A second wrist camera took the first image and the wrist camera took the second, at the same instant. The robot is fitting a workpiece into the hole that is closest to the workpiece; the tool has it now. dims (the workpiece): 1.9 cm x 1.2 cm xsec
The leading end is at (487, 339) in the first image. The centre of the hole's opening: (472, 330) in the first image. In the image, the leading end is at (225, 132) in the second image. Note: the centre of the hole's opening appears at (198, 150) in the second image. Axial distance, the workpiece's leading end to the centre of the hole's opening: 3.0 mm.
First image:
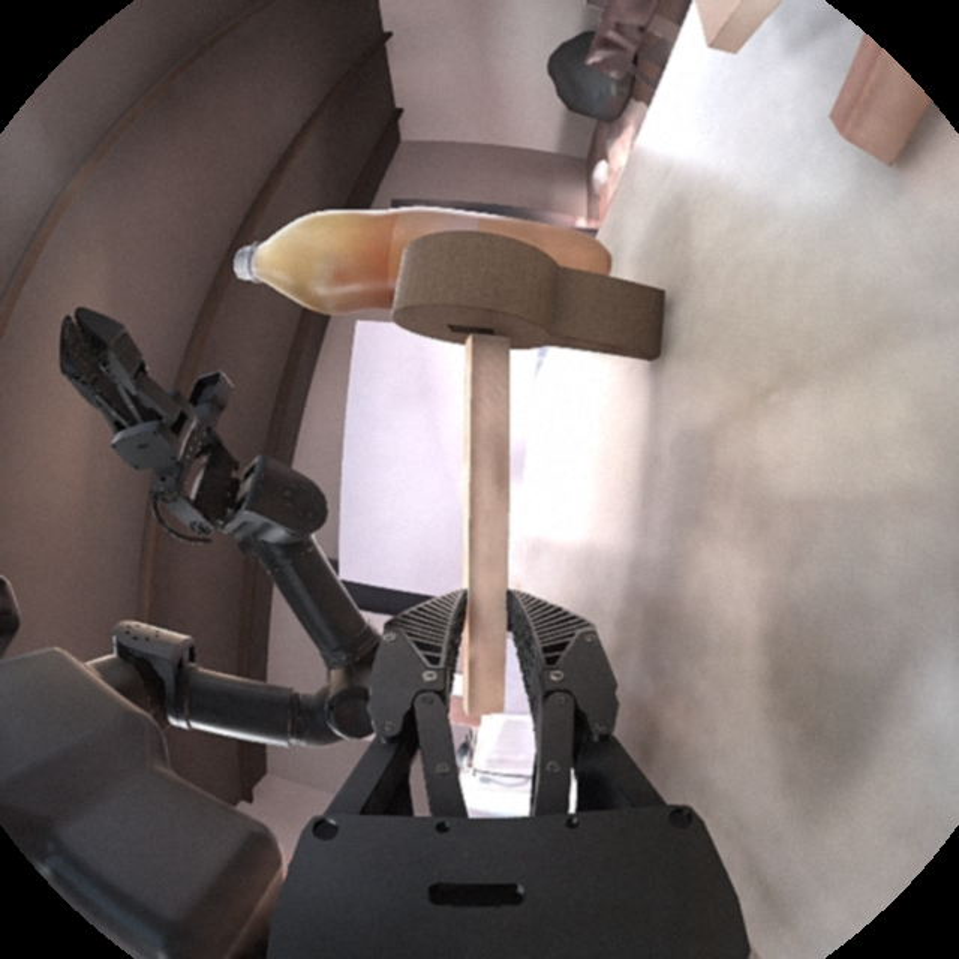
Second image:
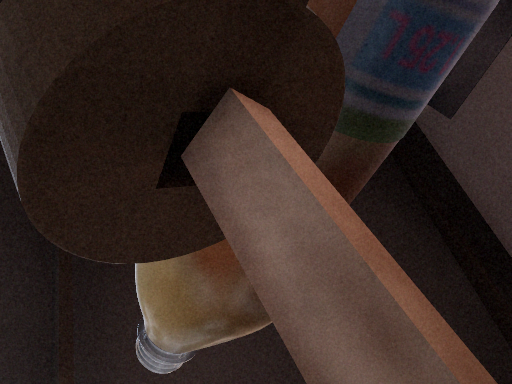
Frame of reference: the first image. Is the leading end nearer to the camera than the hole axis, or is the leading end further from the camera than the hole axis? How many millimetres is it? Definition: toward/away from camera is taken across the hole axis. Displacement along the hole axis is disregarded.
Further, 1.6 mm

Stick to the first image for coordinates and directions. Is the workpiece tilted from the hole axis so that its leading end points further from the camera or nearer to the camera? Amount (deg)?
Further, 8.8°

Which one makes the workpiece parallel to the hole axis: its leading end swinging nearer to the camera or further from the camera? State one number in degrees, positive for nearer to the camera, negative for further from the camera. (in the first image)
8.8

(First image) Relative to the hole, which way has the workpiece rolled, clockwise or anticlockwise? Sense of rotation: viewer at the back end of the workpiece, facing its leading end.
Clockwise

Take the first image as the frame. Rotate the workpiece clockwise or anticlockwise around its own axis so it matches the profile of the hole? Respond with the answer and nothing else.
Anticlockwise

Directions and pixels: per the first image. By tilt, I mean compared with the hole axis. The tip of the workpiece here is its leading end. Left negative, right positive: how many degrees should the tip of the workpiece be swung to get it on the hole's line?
7.1°

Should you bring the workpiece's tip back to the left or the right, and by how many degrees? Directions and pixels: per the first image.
The right, 7.1°

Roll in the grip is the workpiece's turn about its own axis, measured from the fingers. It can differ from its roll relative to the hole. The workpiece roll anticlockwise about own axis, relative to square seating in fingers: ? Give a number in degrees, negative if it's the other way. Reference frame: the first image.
-14.5

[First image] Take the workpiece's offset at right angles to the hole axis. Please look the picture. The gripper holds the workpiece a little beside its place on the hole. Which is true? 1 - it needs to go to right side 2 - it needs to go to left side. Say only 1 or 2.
2

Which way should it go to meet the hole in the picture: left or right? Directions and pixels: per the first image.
Left
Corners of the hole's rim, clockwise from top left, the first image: (446, 324), (493, 329), (496, 336), (452, 332)
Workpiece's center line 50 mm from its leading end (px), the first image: (486, 439)
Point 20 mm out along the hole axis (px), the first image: (466, 369)
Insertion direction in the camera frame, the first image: [0.14, -0.98, -0.13]
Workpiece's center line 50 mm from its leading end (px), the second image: (332, 288)
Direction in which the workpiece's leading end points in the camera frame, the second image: [-0.39, -0.58, 0.71]
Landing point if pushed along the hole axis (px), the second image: (219, 124)
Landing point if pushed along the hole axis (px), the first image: (488, 333)

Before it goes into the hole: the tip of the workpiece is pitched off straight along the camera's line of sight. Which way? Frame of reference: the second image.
Away from the lens

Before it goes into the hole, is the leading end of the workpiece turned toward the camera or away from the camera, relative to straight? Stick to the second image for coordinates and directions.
away

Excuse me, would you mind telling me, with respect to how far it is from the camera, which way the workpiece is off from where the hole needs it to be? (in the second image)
Too near the camera

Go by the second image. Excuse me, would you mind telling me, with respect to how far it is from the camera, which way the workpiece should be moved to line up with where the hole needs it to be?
Farther from the camera

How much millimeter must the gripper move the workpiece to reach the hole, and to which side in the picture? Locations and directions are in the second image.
7.3 mm to the left

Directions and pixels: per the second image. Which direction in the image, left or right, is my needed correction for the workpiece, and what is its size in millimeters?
Left, 7.3 mm
